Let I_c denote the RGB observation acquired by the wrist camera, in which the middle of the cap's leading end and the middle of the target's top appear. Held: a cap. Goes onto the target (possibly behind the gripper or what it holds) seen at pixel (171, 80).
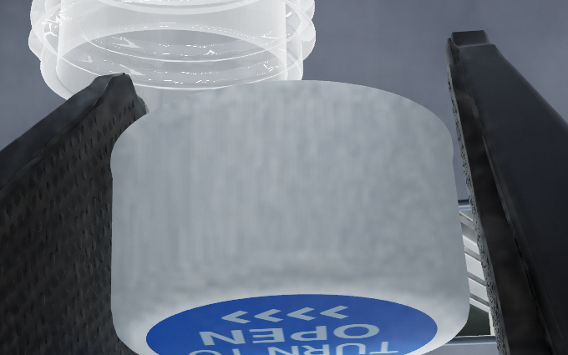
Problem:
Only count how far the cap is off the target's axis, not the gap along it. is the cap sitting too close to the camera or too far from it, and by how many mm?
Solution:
too far from the camera, 0.9 mm
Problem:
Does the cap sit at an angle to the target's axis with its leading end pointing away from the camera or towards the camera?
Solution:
away
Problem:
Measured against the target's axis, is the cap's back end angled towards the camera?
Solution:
yes
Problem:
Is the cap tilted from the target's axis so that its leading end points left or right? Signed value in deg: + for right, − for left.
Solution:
-1.3
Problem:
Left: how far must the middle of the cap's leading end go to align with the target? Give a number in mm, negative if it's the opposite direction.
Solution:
10.1
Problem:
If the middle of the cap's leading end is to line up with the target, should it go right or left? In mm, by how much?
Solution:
left, 10.1 mm
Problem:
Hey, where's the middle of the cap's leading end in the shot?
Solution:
(280, 159)
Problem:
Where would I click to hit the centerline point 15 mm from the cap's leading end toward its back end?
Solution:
(289, 321)
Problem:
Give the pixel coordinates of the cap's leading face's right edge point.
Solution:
(449, 155)
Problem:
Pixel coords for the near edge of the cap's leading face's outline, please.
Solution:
(287, 78)
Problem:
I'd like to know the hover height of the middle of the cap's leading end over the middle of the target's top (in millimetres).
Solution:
7.6 mm
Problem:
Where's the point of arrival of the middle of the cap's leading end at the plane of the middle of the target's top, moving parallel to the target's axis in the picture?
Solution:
(277, 83)
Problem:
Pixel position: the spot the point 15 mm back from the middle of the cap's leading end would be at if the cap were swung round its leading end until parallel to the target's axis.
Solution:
(284, 325)
